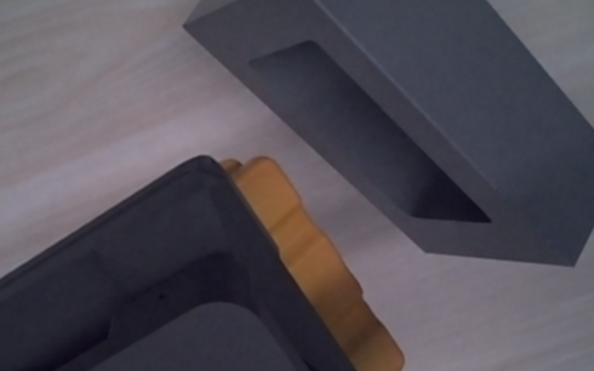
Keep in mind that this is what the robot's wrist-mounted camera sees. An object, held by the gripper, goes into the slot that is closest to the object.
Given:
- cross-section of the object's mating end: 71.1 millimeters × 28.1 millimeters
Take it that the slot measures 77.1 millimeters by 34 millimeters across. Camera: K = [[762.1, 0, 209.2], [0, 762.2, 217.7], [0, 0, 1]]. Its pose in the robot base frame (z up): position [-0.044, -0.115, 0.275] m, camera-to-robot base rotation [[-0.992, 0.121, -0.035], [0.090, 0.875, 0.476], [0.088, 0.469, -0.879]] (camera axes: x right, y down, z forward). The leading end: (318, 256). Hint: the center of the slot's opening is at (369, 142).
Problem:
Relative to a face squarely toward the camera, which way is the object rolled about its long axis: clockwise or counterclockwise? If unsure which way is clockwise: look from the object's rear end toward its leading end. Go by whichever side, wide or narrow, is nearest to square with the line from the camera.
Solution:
Clockwise
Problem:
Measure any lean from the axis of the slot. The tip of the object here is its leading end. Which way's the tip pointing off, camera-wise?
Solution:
Away from the camera.
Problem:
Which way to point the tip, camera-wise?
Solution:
Toward the camera.
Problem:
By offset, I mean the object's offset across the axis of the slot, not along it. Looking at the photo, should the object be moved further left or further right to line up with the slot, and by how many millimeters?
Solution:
Further left, 4 mm
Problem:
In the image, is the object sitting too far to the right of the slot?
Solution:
Yes
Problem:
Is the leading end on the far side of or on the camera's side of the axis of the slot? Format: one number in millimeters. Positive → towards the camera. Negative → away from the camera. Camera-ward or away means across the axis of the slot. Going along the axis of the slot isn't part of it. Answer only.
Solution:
0
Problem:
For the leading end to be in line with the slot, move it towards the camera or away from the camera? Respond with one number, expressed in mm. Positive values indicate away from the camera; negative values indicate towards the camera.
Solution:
0
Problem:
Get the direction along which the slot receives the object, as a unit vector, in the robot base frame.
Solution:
[-0.63, -0.55, -0.55]
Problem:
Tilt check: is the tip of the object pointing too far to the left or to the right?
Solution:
right
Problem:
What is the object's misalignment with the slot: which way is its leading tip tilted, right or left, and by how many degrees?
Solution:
Right, 15 degrees
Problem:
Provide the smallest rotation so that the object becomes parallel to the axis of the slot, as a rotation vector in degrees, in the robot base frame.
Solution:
[-4, -8, 13]
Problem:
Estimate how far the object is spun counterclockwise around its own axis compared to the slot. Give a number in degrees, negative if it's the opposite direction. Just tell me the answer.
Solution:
1
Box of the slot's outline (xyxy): [243, 39, 495, 223]
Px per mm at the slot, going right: 3.6
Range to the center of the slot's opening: 22.0 cm
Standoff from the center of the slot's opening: 36 mm
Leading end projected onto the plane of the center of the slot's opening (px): (382, 149)
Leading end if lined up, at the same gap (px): (304, 248)
